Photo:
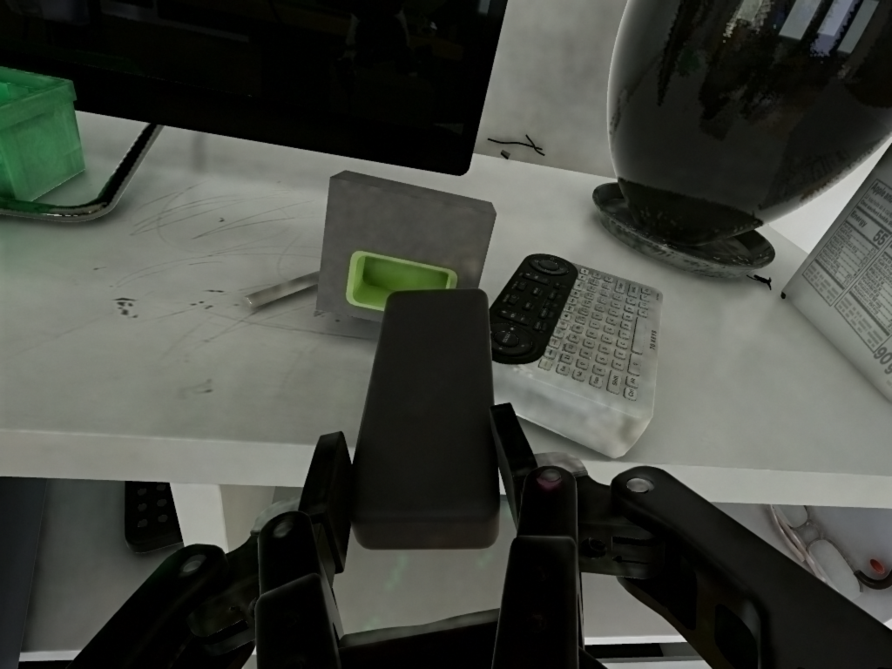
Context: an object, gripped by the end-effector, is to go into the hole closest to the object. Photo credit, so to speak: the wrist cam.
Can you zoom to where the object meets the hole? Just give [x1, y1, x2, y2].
[250, 170, 670, 590]
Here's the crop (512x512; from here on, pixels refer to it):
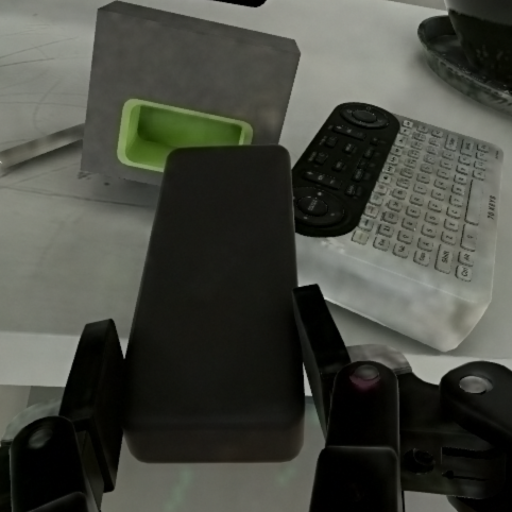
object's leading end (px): (230, 166)
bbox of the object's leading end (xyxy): [172, 141, 284, 190]
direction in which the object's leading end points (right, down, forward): [0.03, -0.66, 0.75]
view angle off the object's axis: 38°
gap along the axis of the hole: 17.1 mm
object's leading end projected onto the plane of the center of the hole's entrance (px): (231, 152)
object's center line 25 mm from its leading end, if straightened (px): (228, 192)

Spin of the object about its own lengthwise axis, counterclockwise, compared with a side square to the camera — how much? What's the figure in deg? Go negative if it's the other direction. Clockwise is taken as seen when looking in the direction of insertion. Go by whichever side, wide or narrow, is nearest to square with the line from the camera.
7

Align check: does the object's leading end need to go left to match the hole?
yes

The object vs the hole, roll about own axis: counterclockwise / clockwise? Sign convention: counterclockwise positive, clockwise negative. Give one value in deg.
15

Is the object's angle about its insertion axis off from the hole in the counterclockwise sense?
Yes.

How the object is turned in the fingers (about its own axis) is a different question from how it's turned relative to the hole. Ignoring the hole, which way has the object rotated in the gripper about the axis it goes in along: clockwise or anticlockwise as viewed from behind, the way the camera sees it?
clockwise

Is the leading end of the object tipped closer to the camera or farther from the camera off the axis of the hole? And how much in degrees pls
17° closer
